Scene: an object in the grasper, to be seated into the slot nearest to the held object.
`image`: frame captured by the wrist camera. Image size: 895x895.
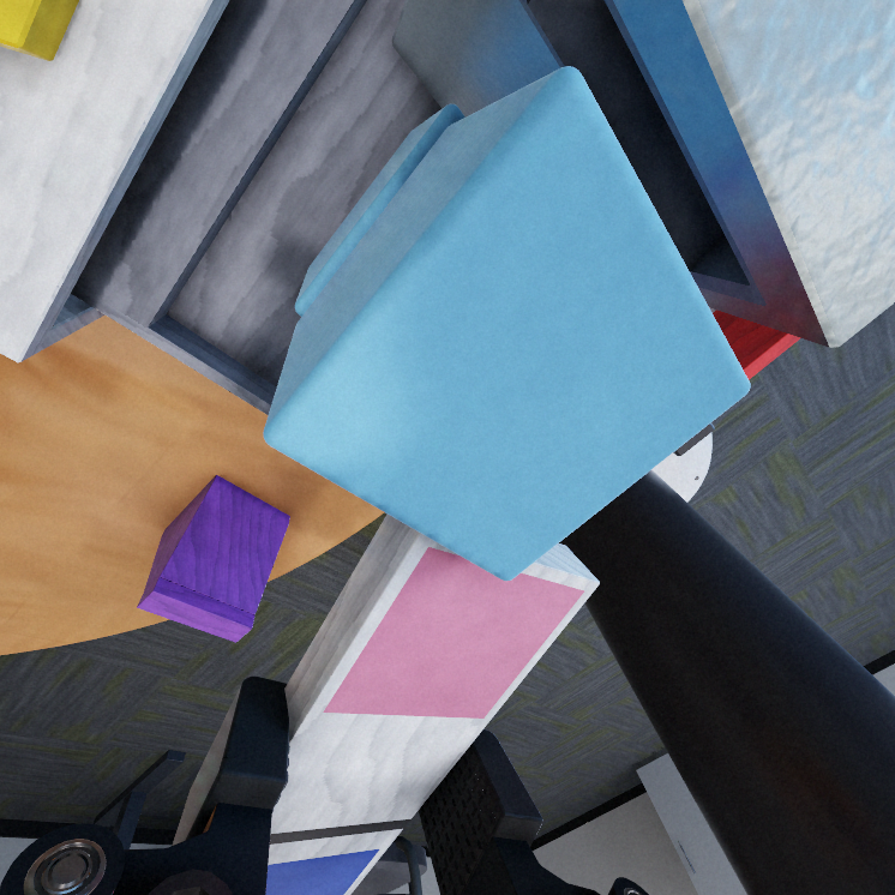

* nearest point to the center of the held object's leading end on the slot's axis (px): x=390, y=442

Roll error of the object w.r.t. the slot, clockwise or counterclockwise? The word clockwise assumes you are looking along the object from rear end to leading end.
clockwise
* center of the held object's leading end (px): x=508, y=538

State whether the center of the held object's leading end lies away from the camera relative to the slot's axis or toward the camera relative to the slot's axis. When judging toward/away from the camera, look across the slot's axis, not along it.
away

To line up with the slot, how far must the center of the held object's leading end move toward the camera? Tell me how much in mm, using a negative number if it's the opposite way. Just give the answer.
7

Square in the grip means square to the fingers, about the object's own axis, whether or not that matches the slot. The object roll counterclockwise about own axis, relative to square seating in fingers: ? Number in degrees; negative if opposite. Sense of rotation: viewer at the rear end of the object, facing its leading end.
-10
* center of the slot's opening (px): x=649, y=157
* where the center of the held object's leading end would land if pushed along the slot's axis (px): x=769, y=312
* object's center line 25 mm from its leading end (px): x=420, y=665
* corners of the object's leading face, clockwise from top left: x=401, y=486, x=566, y=545, x=601, y=583, x=422, y=528

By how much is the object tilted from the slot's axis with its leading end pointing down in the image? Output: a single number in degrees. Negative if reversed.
-13
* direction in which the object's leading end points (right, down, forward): [0.50, -0.83, -0.26]
